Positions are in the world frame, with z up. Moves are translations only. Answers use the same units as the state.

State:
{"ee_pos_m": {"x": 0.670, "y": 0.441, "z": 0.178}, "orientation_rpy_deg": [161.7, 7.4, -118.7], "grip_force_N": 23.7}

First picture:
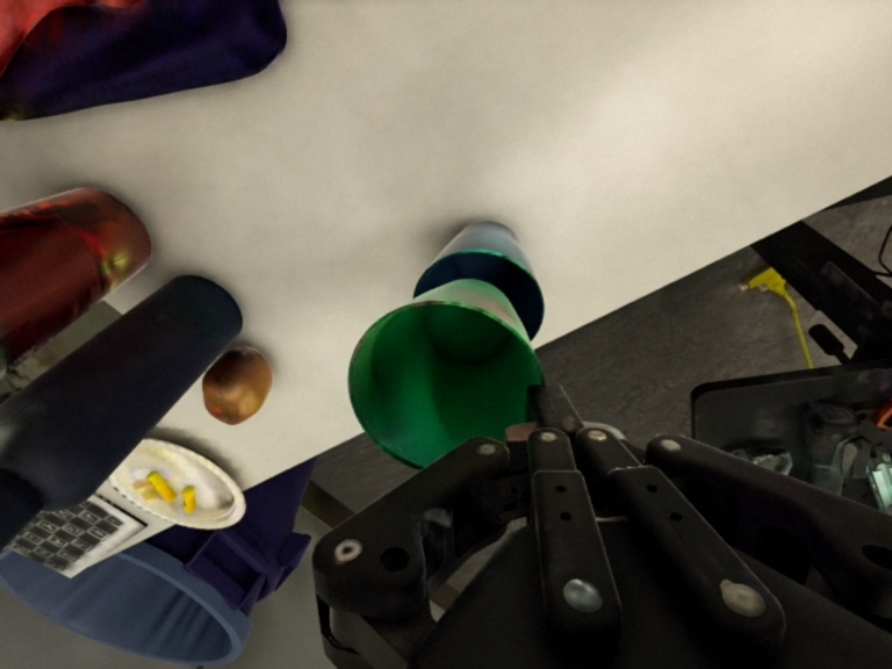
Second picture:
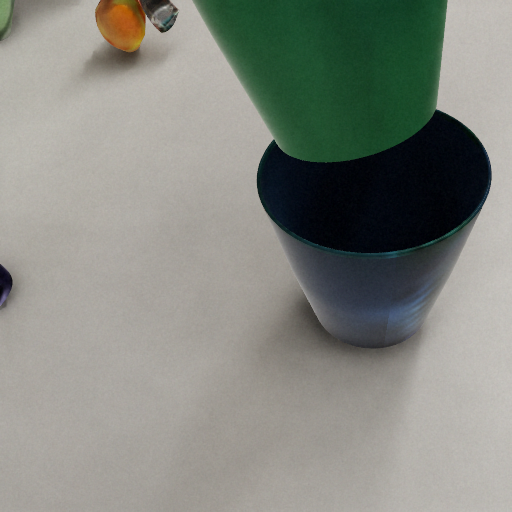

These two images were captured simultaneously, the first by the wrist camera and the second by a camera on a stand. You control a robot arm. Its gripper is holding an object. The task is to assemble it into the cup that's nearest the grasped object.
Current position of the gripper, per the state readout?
{"x": 0.670, "y": 0.441, "z": 0.178}
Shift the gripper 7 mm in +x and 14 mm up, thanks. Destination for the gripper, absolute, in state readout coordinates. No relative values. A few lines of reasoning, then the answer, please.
Now at {"x": 0.670, "y": 0.441, "z": 0.178}
Move by {"x": 0.007, "y": 0.000, "z": 0.014}
x: 0.670 + 0.007 = 0.677
y: 0.441 + 0.000 = 0.441
z: 0.178 + 0.014 = 0.192
=> {"x": 0.677, "y": 0.441, "z": 0.192}
